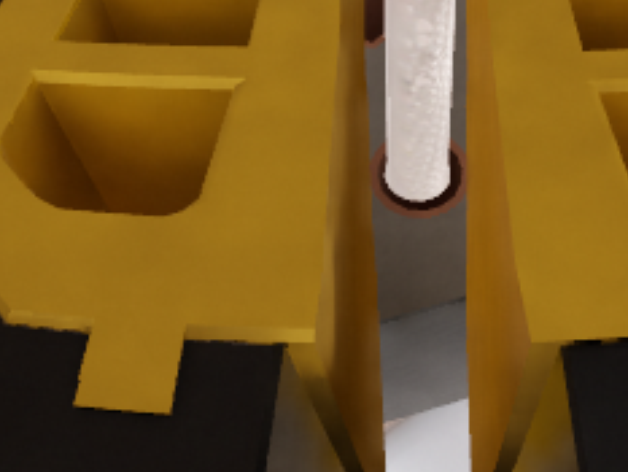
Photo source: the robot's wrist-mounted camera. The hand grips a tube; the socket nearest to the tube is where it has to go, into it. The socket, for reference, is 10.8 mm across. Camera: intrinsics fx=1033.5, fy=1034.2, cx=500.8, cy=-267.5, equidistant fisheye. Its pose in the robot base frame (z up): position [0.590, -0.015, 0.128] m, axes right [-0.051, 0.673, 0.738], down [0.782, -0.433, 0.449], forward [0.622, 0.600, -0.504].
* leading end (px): [417, 175]
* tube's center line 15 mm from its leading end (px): [418, 89]
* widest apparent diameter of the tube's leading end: 65 px
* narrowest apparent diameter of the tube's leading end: 50 px
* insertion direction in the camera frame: [-0.05, 0.78, 0.62]
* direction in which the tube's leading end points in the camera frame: [-0.06, 0.88, 0.48]
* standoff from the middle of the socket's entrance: 14.6 mm
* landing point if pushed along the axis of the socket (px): [419, 226]
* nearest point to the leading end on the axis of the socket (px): [418, 117]
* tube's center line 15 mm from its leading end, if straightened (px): [415, 109]
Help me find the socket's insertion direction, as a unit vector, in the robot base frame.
[1.00, 0.00, 0.00]
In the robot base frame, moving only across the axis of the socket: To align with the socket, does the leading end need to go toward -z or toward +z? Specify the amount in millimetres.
-z, 5.4 mm
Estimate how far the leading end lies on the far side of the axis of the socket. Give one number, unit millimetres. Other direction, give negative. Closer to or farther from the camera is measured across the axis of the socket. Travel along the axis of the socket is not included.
-7.7
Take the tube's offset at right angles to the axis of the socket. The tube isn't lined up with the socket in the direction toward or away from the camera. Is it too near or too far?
Too near
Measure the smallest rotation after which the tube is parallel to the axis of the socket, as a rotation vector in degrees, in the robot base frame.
[0, 6, 8]
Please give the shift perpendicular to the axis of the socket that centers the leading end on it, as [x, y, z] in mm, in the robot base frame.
[0.0, 5.5, -5.4]
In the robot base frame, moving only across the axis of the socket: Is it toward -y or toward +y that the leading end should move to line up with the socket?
+y
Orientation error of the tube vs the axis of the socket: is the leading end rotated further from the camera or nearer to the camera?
nearer
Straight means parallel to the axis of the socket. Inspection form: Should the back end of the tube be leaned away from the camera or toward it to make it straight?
The back end should be leaned 10° toward the camera.
